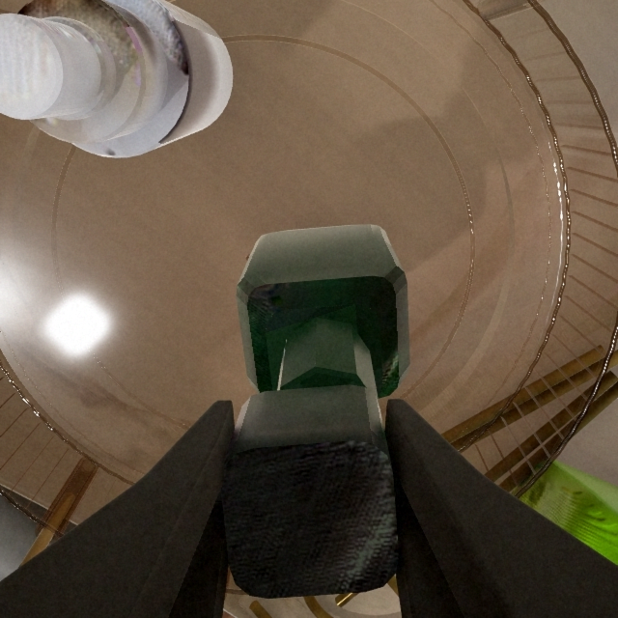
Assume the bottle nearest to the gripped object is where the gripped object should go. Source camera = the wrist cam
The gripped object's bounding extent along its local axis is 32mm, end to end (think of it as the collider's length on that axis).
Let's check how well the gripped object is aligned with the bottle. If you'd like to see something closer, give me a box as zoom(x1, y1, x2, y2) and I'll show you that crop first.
zoom(150, 248, 520, 618)
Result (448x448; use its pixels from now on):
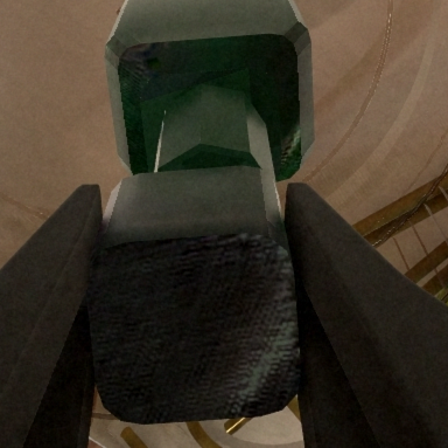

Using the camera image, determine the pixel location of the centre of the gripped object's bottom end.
(197, 248)

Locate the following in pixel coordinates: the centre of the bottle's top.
(212, 201)

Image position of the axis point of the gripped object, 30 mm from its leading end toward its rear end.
(194, 323)

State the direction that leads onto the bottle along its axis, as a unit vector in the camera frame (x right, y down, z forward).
[0.02, -0.35, 0.94]

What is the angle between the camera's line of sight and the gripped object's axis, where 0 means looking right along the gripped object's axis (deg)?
20 degrees

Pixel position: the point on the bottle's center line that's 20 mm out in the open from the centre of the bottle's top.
(213, 266)

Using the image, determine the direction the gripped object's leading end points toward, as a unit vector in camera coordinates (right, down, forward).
[0.02, -0.11, 0.99]

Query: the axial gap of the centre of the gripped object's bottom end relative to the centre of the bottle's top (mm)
6.5 mm

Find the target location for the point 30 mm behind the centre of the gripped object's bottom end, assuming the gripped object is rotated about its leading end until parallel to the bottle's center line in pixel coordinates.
(194, 370)

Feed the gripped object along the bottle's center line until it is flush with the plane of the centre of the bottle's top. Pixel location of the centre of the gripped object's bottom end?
(197, 228)

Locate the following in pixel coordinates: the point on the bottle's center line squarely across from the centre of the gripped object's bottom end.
(212, 220)

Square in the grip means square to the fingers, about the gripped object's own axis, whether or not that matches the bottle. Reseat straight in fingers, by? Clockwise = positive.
+5°

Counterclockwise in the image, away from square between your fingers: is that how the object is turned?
Yes

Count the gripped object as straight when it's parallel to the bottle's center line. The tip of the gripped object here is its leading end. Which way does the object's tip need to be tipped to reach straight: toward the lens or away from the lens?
Toward the lens, by 14°.

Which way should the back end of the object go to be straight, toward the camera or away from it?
Away from the camera, by 14°.

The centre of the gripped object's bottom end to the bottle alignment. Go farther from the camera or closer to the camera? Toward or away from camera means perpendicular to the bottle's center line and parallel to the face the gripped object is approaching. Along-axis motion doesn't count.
closer

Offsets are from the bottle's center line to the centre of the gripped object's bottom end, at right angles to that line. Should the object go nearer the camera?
Yes
